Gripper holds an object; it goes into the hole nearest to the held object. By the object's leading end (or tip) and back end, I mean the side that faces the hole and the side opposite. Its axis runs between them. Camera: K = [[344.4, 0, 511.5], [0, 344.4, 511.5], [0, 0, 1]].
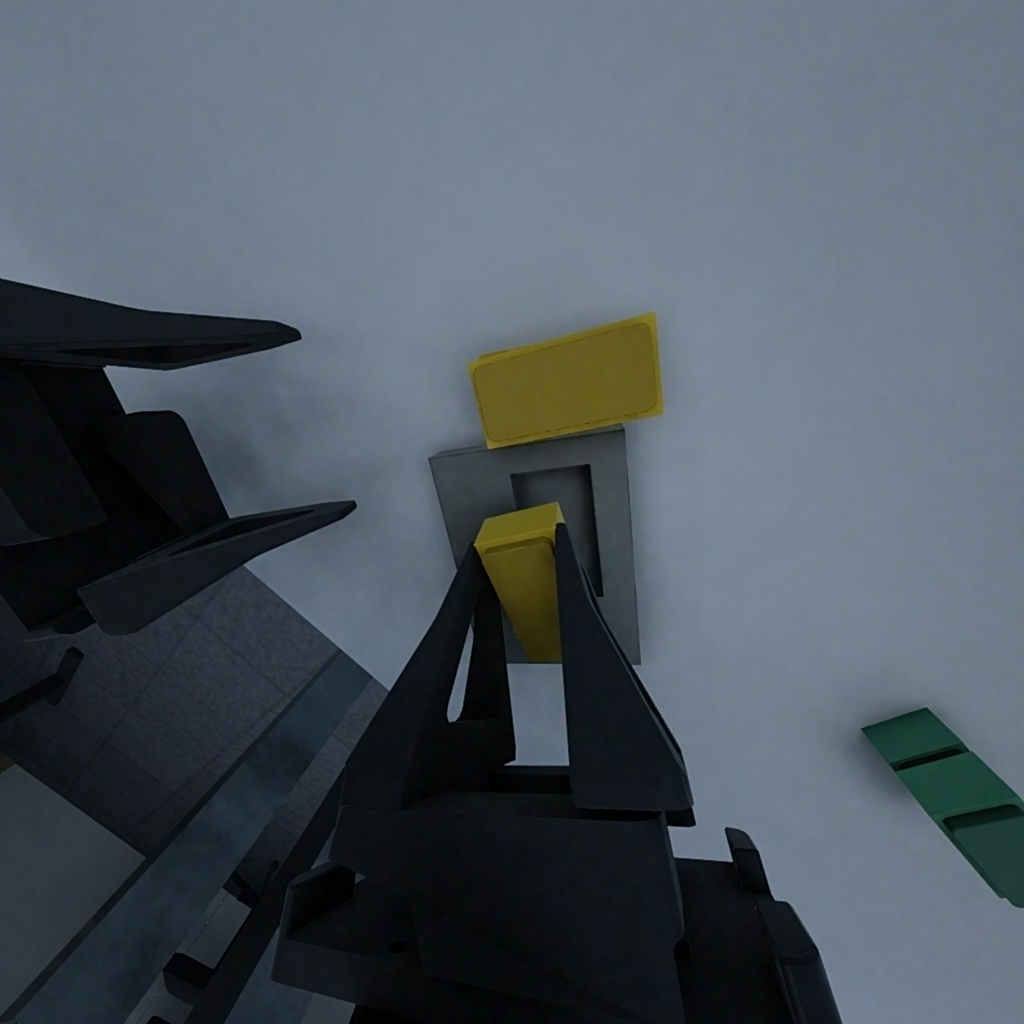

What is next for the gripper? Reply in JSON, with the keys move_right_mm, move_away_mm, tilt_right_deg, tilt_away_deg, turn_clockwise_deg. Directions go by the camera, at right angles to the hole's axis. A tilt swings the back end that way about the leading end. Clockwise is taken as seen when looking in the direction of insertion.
{"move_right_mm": 3.7, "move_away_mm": -8.4, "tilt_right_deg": -3, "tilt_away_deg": -8, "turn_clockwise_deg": 8}
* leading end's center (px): (543, 571)
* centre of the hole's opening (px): (558, 537)
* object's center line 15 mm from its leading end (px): (540, 594)
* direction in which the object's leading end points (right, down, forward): [0.16, -0.49, 0.86]
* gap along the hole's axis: 19 mm
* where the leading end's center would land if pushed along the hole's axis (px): (548, 551)
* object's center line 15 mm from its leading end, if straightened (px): (539, 589)
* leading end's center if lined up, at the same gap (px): (555, 556)
